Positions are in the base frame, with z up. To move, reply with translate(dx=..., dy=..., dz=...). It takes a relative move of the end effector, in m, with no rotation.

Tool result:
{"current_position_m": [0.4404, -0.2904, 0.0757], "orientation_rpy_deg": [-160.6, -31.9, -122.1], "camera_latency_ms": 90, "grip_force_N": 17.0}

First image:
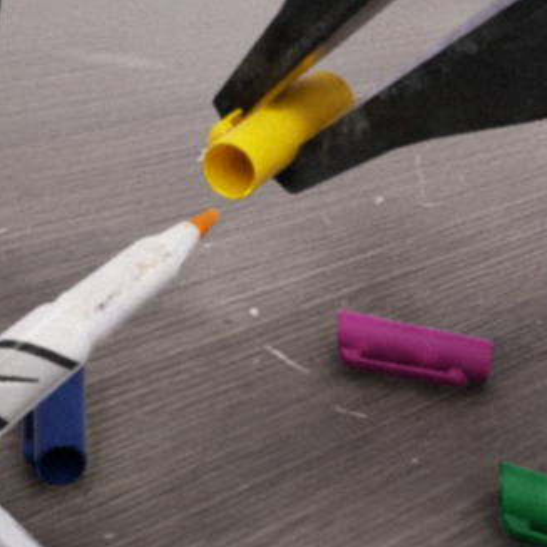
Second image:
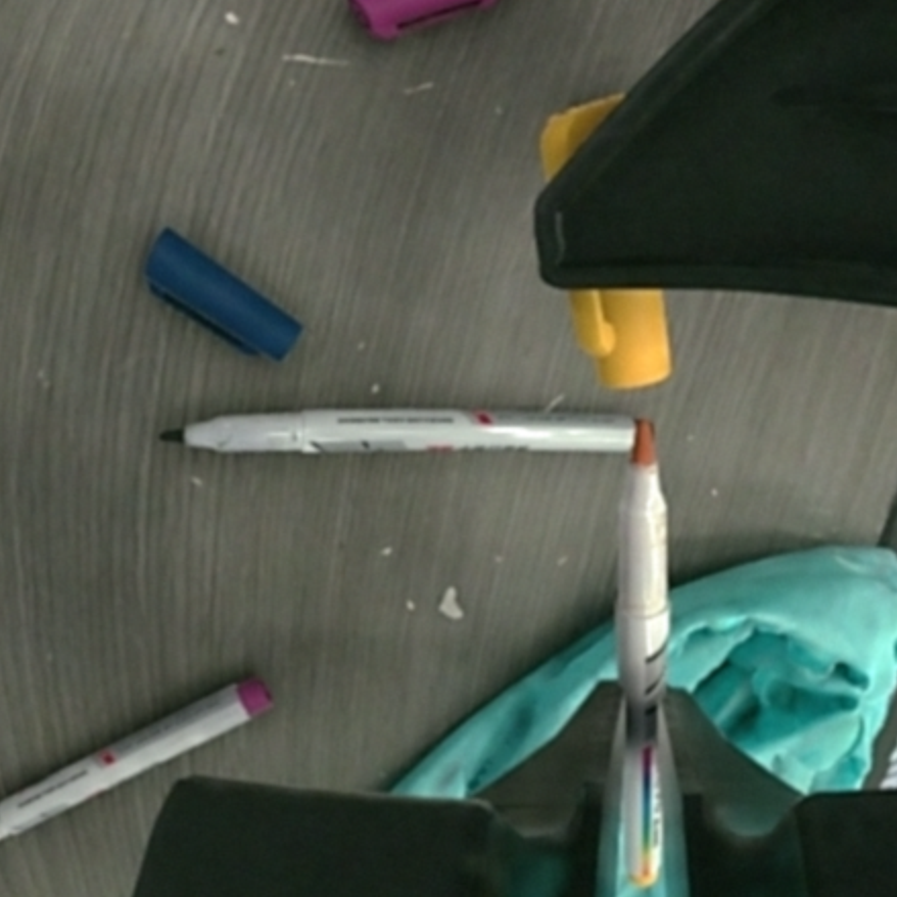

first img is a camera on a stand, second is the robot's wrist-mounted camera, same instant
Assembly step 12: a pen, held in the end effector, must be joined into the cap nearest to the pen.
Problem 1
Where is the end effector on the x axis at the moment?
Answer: 0.4404
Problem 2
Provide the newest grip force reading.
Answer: 17.0 N
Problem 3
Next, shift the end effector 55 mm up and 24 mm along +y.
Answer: translate(dx=0.0000, dy=0.0240, dz=0.0550)
